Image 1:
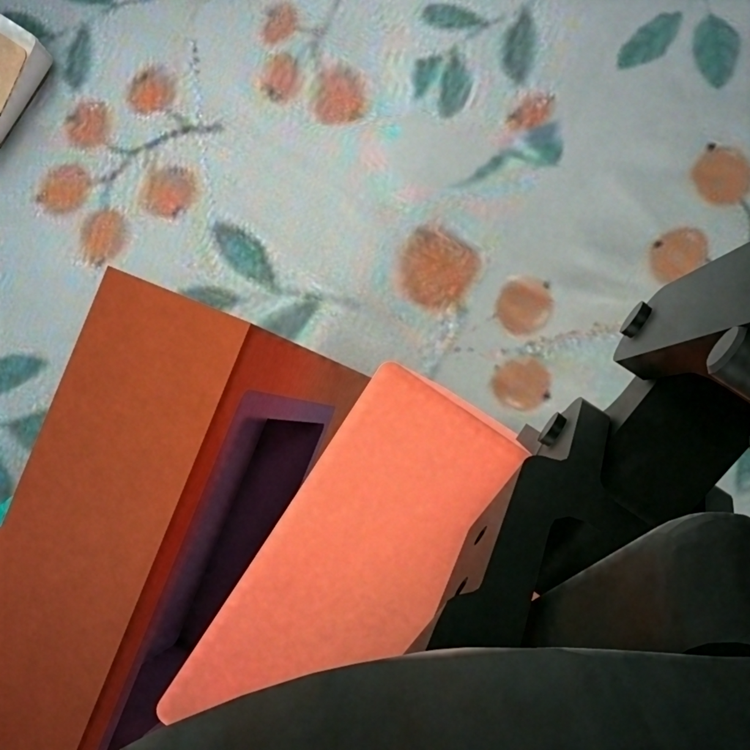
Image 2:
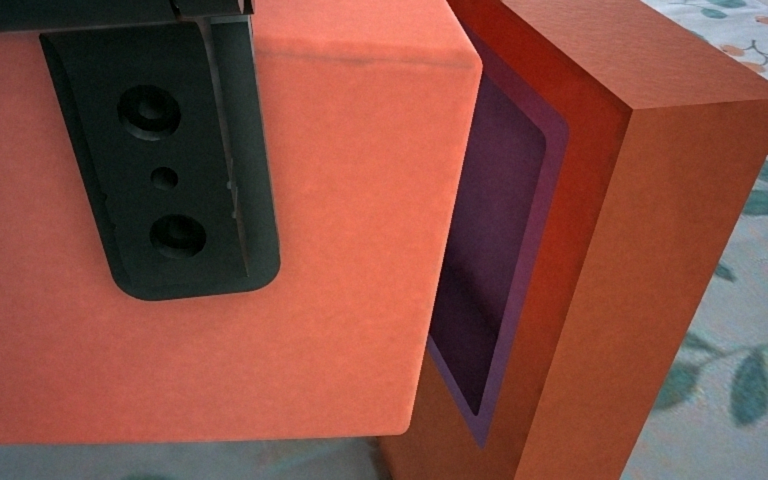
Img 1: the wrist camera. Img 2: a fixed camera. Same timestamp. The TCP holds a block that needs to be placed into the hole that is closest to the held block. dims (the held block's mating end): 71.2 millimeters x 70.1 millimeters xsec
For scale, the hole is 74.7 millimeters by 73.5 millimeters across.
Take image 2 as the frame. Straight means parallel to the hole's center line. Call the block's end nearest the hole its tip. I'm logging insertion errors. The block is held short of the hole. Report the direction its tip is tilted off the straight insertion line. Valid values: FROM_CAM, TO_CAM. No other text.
TO_CAM

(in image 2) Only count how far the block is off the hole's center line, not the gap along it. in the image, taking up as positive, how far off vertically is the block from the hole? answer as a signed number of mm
+7.5 mm

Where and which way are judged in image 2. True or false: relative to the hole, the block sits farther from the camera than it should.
False

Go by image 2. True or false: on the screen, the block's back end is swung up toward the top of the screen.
True

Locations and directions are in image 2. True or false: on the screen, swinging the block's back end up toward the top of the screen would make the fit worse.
True
